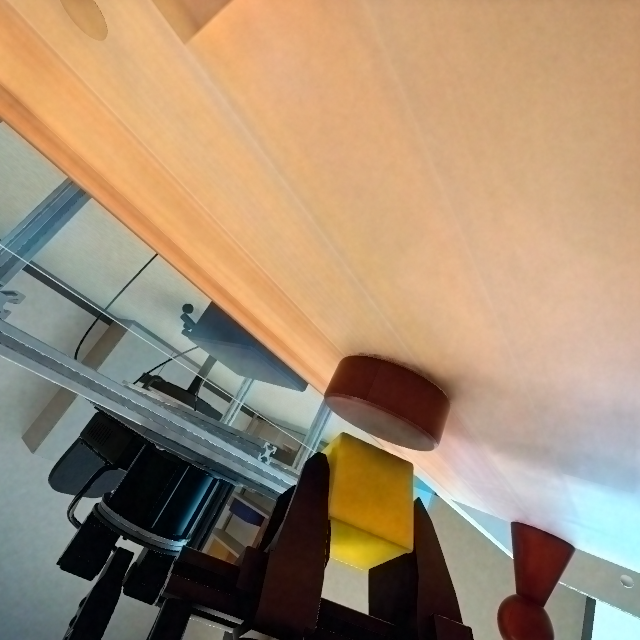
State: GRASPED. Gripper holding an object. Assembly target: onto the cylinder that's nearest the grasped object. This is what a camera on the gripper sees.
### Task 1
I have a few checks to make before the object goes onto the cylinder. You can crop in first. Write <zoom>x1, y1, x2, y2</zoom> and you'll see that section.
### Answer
<zoom>250, 370, 460, 580</zoom>
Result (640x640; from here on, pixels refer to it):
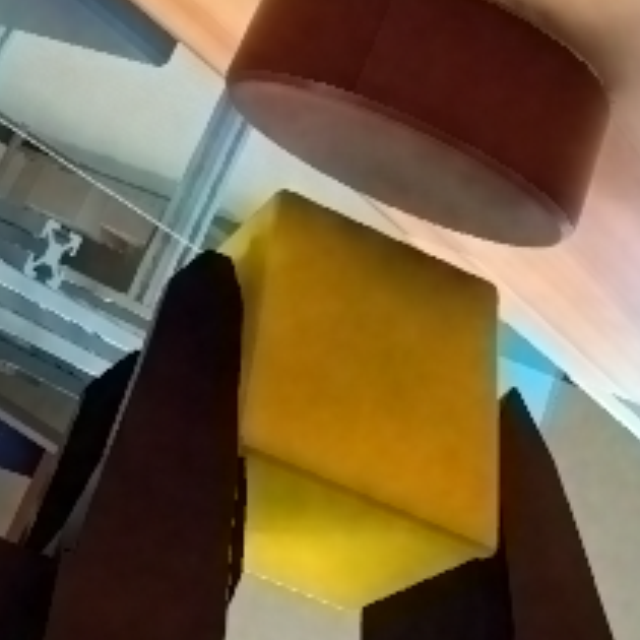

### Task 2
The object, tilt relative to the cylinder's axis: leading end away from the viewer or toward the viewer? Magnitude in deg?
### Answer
Away, 23.9°

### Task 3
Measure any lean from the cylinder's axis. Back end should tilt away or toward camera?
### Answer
away

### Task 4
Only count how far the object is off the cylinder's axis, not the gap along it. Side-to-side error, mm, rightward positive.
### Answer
-1 mm

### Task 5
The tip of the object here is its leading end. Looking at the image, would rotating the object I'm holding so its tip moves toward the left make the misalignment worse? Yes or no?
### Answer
Yes

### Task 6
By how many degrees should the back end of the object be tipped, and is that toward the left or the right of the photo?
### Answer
13.2°, toward the left.

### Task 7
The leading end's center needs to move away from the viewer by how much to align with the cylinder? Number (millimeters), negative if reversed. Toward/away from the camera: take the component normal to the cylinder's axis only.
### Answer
-17

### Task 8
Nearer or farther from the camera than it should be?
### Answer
farther
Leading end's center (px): x=332, y=282
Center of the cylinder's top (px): x=385, y=169
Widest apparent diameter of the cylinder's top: 380 px
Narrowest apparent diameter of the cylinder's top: 83 px
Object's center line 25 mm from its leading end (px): x=306, y=496
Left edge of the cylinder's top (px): x=220, y=94
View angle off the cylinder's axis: 77.4°
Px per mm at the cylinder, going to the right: 9.0
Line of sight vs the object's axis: 60.2°
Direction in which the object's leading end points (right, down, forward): [0.19, -0.63, 0.76]
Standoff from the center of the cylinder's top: 12 mm
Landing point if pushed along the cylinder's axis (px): x=368, y=193
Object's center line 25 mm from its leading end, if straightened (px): x=249, y=492
